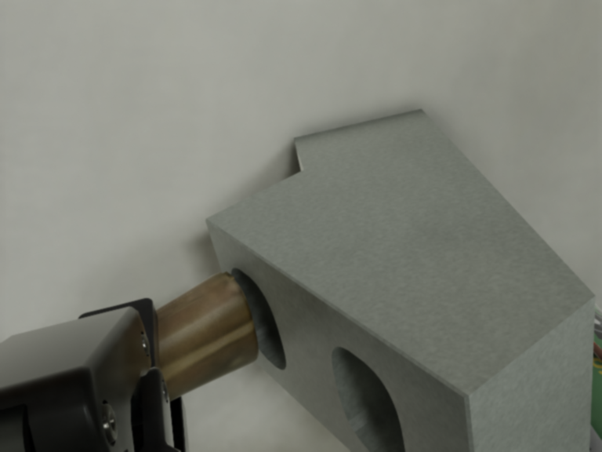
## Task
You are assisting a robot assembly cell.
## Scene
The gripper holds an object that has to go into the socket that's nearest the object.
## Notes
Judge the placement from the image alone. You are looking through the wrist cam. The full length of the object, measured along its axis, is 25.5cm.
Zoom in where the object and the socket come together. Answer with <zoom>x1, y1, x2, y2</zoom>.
<zoom>130, 210, 330, 410</zoom>
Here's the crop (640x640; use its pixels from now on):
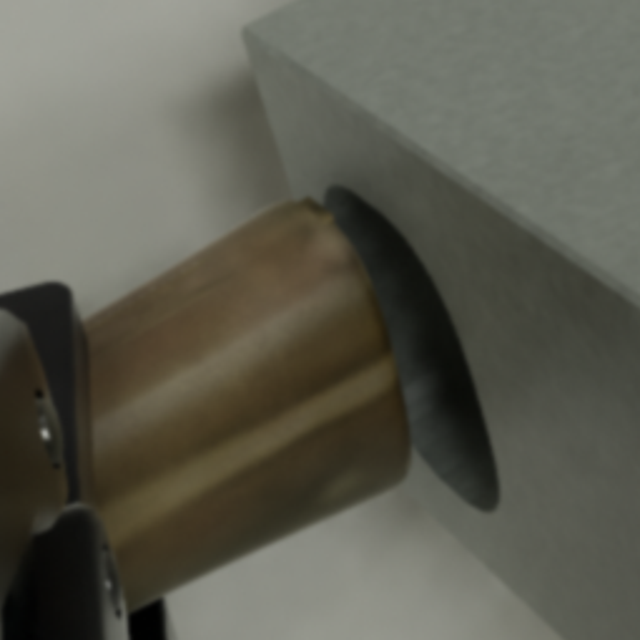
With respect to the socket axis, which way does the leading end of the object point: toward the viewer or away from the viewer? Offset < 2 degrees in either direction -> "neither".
Away
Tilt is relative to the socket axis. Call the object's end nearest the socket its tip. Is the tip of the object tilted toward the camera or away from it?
away
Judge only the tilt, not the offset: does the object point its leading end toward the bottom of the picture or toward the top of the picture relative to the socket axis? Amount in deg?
2.7 degrees down
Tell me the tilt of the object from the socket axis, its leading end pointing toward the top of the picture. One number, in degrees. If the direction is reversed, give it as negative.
-2.7
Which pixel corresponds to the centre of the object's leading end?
(355, 337)
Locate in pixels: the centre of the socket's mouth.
(410, 352)
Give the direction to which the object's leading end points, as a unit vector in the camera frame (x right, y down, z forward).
[0.80, -0.37, 0.46]
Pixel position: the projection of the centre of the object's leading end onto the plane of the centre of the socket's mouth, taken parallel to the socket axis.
(390, 317)
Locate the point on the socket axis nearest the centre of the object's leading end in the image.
(376, 372)
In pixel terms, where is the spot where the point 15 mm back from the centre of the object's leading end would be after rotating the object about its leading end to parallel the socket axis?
(227, 413)
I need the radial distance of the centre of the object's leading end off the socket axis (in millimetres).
4
